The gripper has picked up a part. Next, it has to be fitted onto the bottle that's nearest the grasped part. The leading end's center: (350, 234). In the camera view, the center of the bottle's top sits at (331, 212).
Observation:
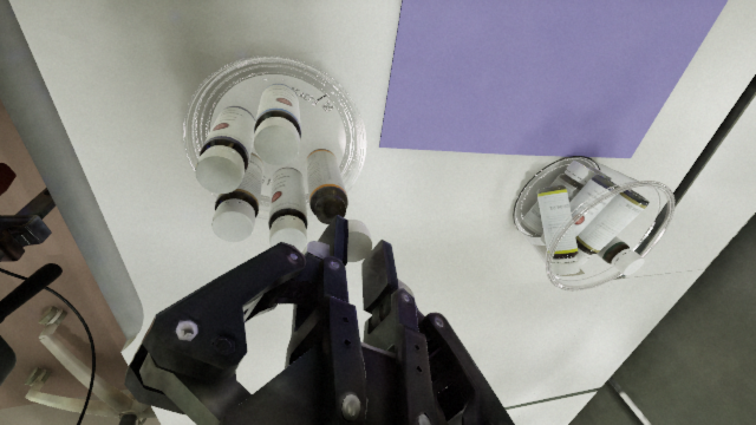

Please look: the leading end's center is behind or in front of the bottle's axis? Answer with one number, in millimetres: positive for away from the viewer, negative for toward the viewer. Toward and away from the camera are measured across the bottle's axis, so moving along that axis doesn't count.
8.3
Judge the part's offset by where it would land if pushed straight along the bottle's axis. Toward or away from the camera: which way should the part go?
Toward the camera
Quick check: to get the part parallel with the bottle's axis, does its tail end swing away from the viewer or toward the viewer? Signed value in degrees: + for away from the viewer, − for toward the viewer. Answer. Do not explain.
4.6
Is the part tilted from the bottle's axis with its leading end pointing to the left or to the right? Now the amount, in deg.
1.6° right
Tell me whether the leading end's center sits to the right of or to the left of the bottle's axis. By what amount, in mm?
8.7 mm right
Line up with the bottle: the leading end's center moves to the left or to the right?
left
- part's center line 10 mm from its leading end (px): (353, 244)
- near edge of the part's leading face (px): (347, 219)
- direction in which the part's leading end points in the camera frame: [-0.19, -0.50, 0.85]
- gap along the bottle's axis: 14.2 mm
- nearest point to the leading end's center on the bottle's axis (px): (333, 226)
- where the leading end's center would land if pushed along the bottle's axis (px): (347, 220)
